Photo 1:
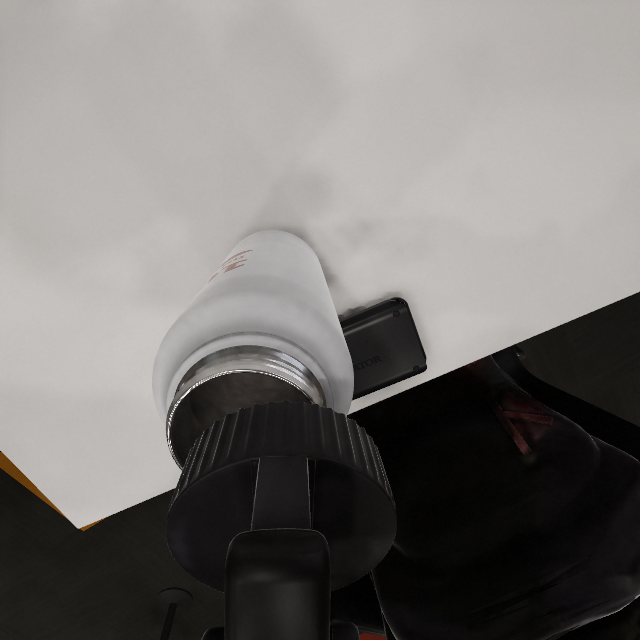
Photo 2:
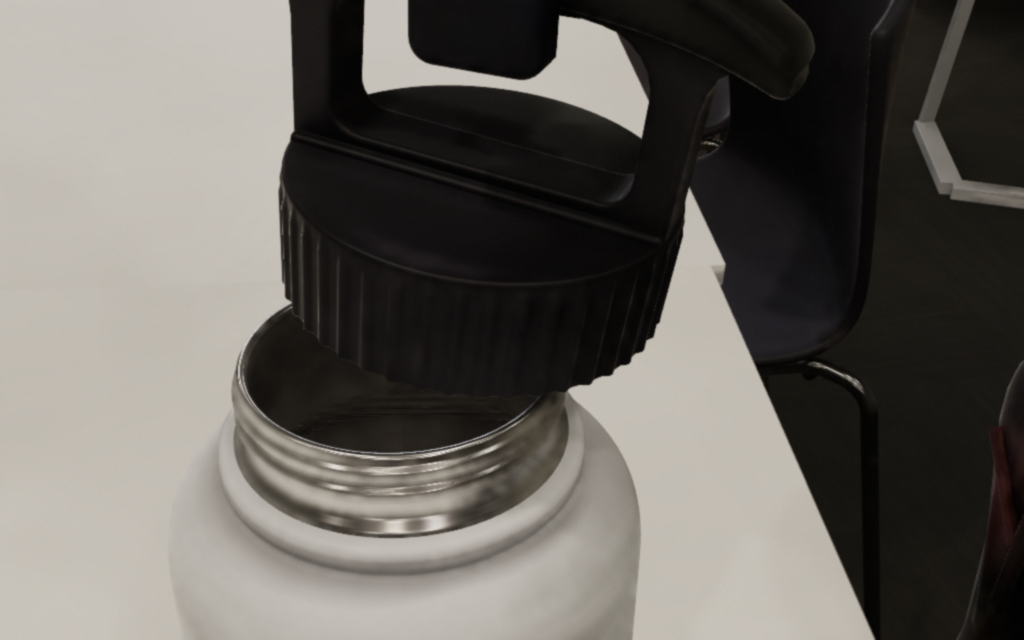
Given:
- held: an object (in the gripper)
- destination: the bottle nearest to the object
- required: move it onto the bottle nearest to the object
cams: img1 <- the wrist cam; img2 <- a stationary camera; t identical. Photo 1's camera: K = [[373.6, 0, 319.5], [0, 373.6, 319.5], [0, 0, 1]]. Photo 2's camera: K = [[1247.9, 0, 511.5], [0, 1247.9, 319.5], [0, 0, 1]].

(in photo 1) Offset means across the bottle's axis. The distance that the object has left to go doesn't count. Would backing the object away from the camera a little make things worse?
Yes

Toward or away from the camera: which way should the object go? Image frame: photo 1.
Toward the camera

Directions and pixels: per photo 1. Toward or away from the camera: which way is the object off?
Away from the camera

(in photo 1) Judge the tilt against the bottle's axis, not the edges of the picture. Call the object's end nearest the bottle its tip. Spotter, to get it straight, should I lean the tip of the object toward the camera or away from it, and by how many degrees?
Away from the camera, 6.5°

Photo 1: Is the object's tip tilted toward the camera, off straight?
Yes.

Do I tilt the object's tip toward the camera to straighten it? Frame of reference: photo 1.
No.

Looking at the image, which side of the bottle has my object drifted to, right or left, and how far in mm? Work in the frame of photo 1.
Right, 14.6 mm
